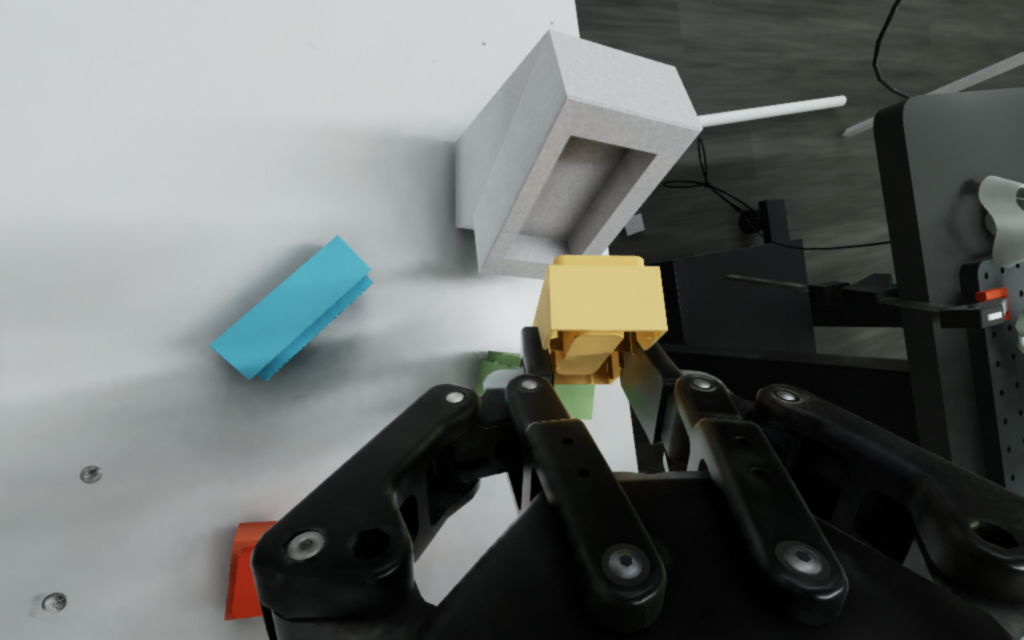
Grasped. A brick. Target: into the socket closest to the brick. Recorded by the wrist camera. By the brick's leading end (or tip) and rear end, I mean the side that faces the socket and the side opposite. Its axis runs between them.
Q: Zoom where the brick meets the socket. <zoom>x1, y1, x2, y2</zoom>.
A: <zoom>350, 60, 730, 440</zoom>
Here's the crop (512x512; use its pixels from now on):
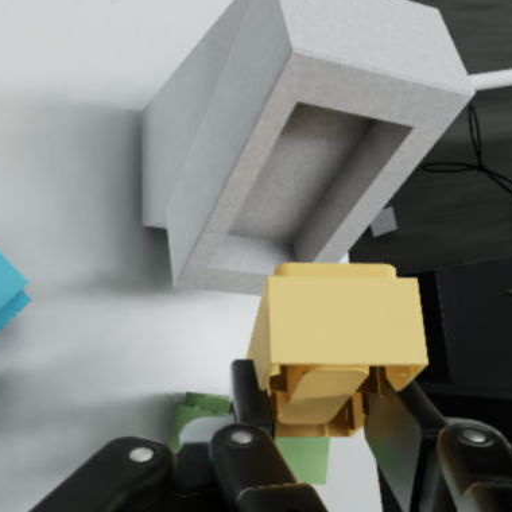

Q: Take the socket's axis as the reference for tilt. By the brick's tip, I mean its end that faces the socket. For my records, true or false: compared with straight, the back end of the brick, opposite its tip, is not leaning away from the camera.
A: False

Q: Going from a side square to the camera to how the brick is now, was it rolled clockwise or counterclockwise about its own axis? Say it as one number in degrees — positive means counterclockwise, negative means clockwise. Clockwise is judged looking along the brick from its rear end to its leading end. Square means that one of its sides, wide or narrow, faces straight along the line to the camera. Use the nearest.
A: -11.9

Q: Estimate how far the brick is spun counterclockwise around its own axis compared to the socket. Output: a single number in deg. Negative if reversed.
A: 17.5

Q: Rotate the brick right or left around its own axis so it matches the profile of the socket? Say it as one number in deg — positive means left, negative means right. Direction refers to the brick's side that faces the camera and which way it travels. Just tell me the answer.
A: -17.5

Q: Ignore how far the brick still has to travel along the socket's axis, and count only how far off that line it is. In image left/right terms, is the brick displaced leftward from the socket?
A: Yes

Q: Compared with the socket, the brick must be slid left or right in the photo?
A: Right

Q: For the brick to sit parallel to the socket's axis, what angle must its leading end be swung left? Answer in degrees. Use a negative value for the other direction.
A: 8.2

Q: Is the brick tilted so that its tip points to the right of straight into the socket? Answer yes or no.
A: yes

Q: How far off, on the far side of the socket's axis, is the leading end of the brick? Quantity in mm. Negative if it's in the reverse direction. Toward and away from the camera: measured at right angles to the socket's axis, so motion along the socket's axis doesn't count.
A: 2
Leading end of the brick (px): [312, 317]
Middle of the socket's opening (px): [299, 205]
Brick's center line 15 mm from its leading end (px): [316, 372]
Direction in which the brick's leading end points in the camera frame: [-0.01, -0.94, 0.35]
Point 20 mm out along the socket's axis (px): [312, 263]
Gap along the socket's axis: 35 mm
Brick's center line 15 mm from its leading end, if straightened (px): [324, 369]
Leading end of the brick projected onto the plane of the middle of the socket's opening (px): [289, 212]
